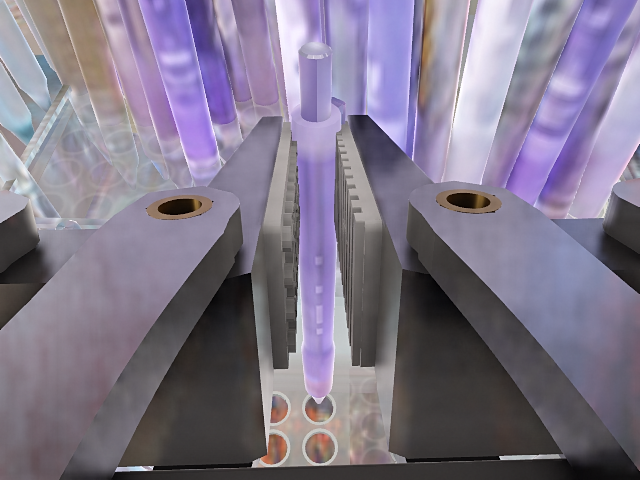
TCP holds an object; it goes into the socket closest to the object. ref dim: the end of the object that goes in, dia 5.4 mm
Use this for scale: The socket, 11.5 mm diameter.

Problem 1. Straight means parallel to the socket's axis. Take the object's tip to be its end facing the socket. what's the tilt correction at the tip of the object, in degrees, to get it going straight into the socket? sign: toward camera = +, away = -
-6°
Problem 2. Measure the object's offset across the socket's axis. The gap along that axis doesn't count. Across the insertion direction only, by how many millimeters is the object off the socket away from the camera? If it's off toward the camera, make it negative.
+1.5 mm
